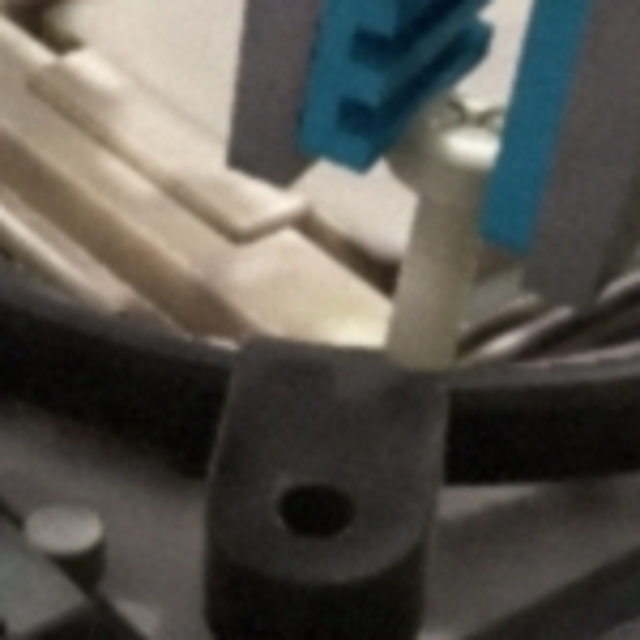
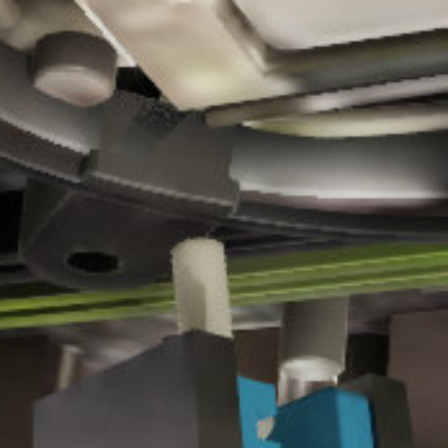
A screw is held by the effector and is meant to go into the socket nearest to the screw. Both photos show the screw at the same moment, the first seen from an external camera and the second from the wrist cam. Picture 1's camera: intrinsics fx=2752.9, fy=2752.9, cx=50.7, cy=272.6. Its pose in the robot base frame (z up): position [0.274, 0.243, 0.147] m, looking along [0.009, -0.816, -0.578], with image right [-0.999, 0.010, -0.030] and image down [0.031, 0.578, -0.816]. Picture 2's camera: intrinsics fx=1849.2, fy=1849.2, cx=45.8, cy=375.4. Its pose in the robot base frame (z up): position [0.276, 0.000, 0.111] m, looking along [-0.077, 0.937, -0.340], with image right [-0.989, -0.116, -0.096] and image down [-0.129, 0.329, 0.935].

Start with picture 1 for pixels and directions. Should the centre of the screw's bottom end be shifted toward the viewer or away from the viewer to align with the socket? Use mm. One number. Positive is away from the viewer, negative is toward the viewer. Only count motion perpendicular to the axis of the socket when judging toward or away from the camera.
-11
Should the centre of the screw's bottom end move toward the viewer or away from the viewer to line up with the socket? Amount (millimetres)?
11 mm toward
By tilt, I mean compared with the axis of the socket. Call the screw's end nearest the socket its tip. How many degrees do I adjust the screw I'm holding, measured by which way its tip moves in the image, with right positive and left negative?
8°
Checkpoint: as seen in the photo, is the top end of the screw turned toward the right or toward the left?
right
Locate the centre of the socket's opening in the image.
x=316, y=508
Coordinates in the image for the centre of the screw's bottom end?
x=417, y=356
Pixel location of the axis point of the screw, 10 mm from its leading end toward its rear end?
x=453, y=203
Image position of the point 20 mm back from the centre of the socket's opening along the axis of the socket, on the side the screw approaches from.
x=327, y=189
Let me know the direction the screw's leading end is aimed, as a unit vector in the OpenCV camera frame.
[-0.12, 0.83, 0.55]
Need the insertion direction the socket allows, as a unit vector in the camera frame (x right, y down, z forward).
[0.03, 0.82, 0.58]
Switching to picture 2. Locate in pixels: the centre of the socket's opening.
x=93, y=263
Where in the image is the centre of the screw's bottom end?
x=197, y=245
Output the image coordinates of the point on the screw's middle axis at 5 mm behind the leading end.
x=203, y=308
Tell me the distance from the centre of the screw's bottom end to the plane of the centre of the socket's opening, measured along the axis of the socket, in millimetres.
2
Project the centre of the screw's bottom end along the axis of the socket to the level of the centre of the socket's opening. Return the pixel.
x=198, y=221
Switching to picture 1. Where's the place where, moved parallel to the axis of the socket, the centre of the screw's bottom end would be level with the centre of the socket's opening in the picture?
x=415, y=384
